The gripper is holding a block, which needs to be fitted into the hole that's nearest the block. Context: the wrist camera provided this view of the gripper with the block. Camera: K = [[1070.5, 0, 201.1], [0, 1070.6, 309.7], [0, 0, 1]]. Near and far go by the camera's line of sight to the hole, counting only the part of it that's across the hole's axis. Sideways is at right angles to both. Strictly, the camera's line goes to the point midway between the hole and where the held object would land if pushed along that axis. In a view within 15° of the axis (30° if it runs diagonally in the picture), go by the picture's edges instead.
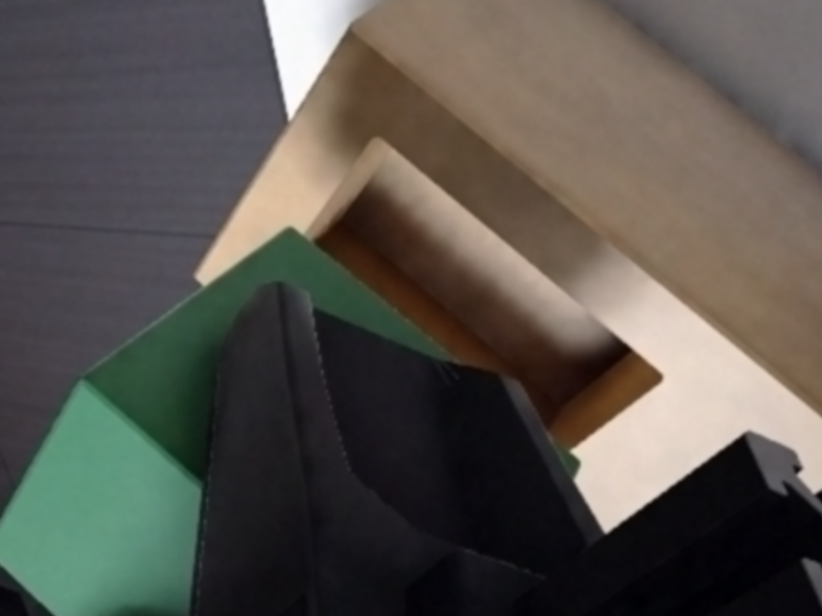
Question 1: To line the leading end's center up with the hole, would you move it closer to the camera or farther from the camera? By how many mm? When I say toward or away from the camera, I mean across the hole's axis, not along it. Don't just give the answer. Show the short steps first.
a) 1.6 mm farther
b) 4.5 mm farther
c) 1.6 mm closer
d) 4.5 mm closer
Leading end at [368, 414], hole at [445, 327]
Gap along the axis ≈ 25.2 mm
Pushed straight in, it lands at [459, 302]
Its miss has a component of 28.2 px closer to the camera
Scale that way ≈ 6.21 px/mm
Offset = 28.2 / 6.21 = 4.5 mm
So: b
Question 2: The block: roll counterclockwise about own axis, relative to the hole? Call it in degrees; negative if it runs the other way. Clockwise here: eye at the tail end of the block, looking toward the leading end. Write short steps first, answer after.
Across its leading end, its midline runs from [236, 303] to [508, 531]
Matched to the hole, that would run from [239, 298] to [502, 535]
So it's rolled about 3° counterclockwise
So: 3
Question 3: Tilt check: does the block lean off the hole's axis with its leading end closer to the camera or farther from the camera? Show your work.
If it were straight, the block would be seen about 46° from end-on
It's seen about 37° from end-on
Its tail end leans 46 - 37 = 9° closer to the camera, so its leading end points farther from the camera
So: farther
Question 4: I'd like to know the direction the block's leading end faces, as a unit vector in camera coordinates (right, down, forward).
[0.50, -0.38, 0.78]
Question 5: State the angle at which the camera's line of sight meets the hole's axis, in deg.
40 degrees
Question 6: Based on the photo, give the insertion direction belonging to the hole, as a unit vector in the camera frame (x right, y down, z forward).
[0.56, -0.49, 0.67]
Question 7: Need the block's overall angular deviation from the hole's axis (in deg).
9 degrees
